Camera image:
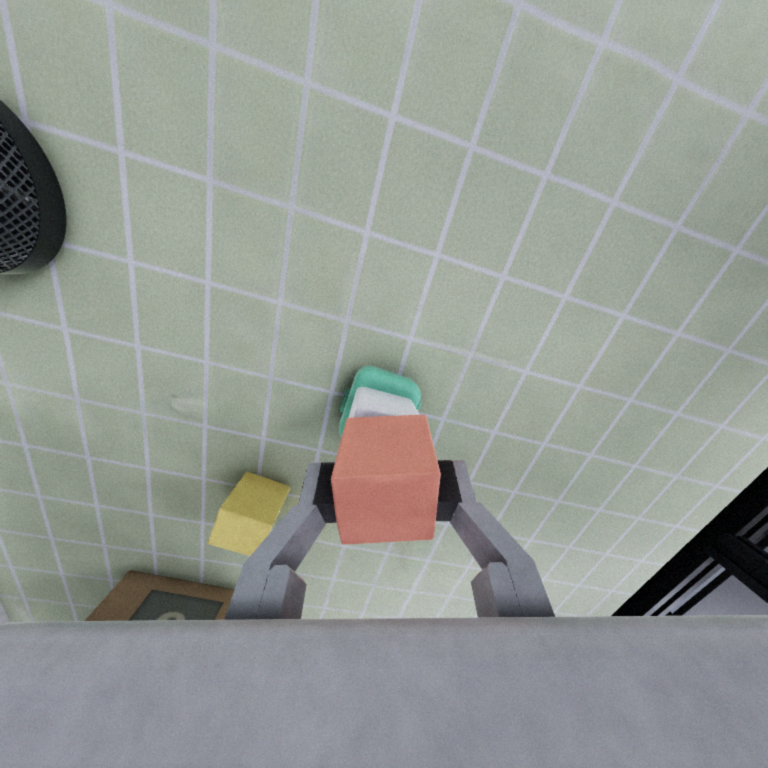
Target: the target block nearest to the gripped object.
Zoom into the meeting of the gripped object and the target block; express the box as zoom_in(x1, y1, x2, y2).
zoom_in(300, 380, 470, 550)
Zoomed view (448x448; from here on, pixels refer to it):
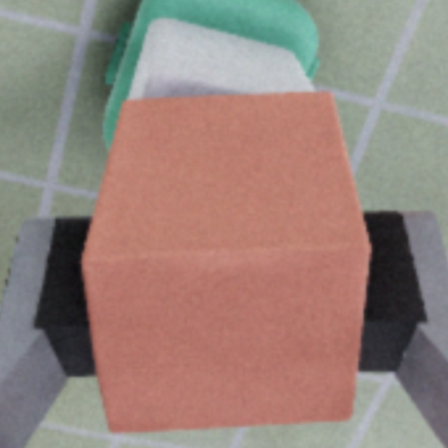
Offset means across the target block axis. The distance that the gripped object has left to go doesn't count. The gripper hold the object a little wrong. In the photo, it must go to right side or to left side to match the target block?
Left side
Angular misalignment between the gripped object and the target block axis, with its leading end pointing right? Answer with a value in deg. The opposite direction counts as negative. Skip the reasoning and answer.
1
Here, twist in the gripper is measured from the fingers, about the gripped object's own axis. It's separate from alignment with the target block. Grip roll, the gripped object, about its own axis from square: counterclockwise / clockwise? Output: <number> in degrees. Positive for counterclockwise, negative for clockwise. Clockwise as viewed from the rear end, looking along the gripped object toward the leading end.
0
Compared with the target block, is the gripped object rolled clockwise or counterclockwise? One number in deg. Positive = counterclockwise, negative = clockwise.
18
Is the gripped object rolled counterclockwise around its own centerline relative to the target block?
Yes
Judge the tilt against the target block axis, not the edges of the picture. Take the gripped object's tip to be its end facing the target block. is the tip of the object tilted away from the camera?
no
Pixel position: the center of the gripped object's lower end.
(229, 176)
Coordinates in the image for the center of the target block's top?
(218, 170)
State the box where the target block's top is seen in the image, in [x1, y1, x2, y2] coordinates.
[105, 68, 338, 258]
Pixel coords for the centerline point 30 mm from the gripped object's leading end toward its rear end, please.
(234, 328)
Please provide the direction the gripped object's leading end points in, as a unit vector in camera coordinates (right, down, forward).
[-0.01, -0.46, 0.89]
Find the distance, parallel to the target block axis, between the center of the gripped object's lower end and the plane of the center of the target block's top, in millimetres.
2 mm
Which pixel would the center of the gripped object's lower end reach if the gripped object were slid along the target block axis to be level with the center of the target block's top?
(229, 169)
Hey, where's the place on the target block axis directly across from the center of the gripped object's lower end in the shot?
(218, 176)
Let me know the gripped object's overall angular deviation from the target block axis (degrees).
5°
